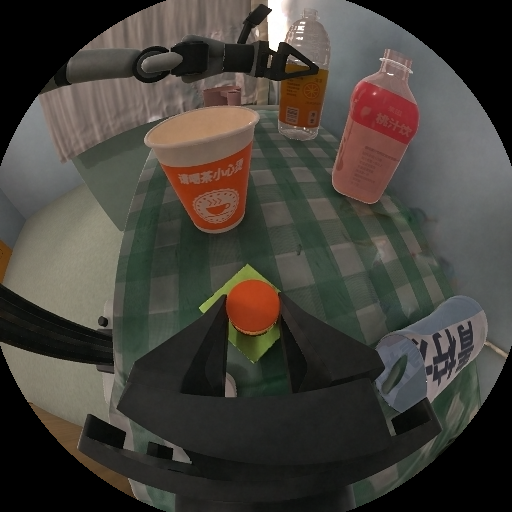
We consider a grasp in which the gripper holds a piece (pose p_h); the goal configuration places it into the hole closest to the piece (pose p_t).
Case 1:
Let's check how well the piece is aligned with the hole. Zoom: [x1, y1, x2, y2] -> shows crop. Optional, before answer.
[180, 260, 280, 360]
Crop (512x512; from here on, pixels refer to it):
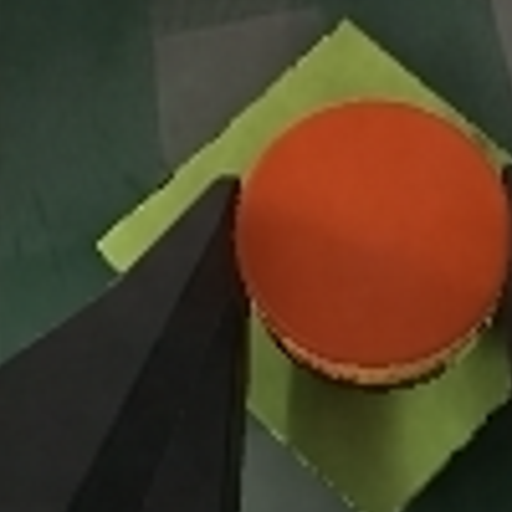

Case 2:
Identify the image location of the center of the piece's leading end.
(374, 256)

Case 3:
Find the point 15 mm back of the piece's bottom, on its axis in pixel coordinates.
(373, 230)

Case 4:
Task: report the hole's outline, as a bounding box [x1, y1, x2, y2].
[249, 150, 501, 391]

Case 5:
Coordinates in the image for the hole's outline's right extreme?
(502, 266)

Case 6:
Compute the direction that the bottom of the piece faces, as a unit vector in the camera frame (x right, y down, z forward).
[-0.01, 0.47, 0.88]

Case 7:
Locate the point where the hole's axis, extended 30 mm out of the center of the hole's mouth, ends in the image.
(374, 202)

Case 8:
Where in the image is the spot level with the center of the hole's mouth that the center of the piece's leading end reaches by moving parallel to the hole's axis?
(374, 270)

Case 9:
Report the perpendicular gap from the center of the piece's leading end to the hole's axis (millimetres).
0.5 mm
